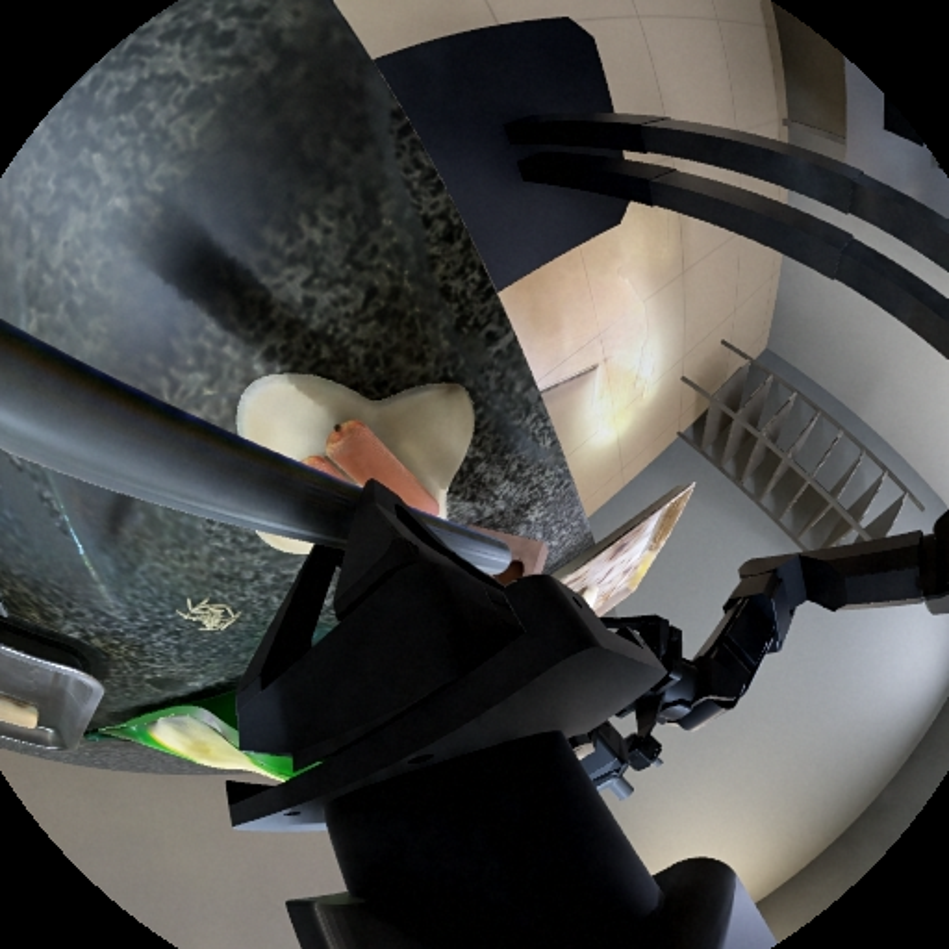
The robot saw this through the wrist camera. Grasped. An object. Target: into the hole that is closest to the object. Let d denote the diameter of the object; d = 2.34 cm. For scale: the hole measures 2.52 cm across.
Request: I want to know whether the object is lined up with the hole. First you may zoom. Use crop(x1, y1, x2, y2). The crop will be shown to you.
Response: crop(410, 450, 600, 640)
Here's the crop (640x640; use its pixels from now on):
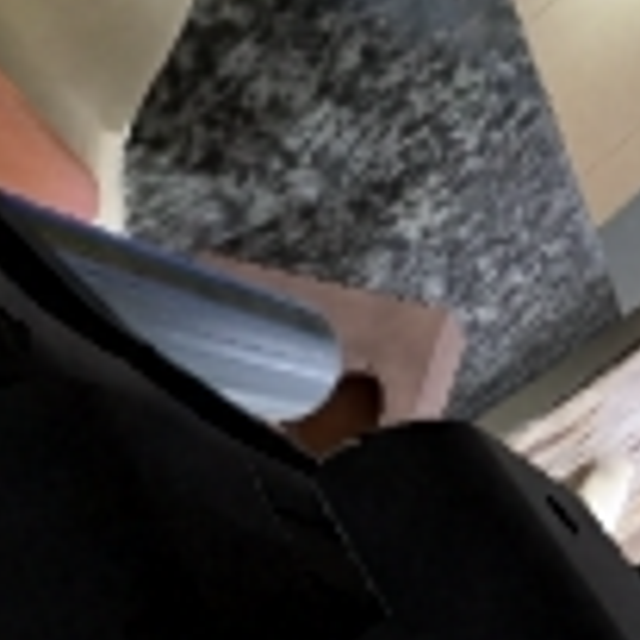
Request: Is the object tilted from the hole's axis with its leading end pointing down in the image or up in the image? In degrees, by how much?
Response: 12° up
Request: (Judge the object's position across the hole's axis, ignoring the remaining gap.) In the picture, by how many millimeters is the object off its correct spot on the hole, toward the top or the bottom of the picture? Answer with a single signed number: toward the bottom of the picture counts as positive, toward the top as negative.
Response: +3.0 mm
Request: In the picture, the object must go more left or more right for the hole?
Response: More left
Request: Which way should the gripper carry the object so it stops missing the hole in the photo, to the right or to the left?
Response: It should carry it to the left.
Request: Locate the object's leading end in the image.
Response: [287, 360]
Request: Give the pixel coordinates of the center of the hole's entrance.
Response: [330, 403]
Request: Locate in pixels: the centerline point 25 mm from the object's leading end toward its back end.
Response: [236, 347]
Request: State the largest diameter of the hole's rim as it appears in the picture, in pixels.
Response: 111
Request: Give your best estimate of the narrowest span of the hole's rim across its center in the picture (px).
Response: 101
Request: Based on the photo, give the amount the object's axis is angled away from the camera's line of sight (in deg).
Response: 22
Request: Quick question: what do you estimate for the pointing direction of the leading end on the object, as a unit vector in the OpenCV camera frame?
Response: [0.42, 0.28, 0.86]
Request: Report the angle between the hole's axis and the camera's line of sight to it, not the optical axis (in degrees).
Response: 23
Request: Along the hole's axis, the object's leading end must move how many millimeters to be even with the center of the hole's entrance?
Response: Unclear from this far: roughly 32 to 63 mm. A closer look would help.
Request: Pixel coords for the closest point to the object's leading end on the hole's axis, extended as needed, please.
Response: [276, 347]
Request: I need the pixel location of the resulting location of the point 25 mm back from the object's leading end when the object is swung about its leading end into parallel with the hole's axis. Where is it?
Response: [246, 317]
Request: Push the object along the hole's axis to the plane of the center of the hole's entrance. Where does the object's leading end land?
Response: [340, 415]
